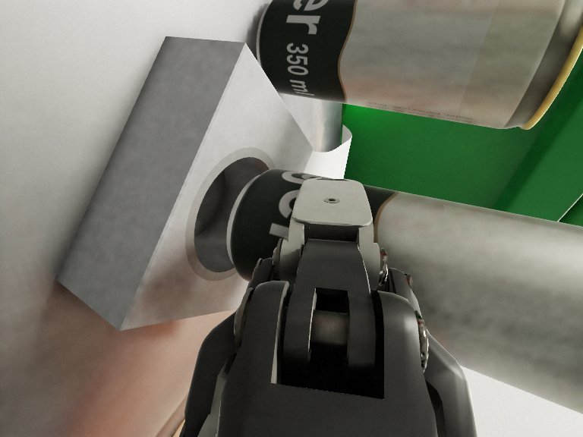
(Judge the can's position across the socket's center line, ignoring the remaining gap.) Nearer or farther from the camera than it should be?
farther
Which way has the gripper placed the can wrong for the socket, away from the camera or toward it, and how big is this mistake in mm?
Away from the camera, 3.0 mm.
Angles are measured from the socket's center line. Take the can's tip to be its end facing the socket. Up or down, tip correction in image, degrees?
Up 5°
